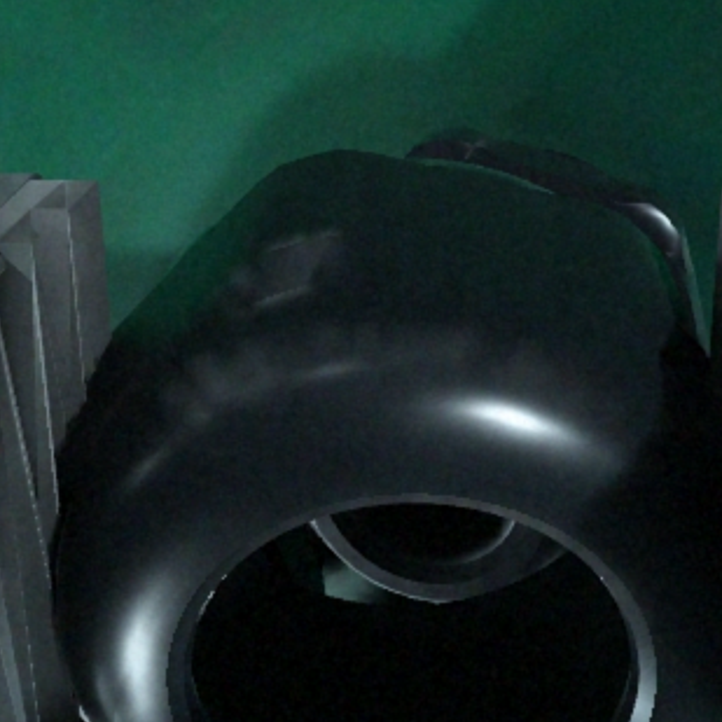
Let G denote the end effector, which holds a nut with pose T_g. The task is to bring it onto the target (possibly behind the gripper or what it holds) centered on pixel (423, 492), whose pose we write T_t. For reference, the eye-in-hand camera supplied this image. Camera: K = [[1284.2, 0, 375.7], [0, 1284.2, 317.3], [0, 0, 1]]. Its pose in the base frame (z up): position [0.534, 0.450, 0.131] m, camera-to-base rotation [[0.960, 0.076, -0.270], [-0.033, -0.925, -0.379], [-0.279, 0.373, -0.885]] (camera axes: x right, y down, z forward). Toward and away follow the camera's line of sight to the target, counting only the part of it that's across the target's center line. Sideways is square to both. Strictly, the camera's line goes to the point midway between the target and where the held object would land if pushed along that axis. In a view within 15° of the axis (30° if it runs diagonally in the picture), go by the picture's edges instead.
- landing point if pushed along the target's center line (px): (436, 359)
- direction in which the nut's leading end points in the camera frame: [0.01, -0.47, 0.88]
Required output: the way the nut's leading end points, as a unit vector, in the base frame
[-0.27, 0.10, -0.96]
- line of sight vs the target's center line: 33°
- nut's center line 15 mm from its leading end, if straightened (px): (337, 525)
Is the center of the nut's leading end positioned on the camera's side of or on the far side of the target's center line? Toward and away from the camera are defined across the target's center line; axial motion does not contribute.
camera's side
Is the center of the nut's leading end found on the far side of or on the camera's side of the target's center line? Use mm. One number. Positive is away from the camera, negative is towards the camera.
-11
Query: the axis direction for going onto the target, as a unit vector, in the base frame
[0.00, 0.00, -1.00]
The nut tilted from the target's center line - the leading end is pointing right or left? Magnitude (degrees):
left, 17°
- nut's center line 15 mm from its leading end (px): (407, 550)
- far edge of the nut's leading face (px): (302, 611)
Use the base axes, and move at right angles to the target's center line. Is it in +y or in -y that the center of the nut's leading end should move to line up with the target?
-y
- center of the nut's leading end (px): (404, 413)
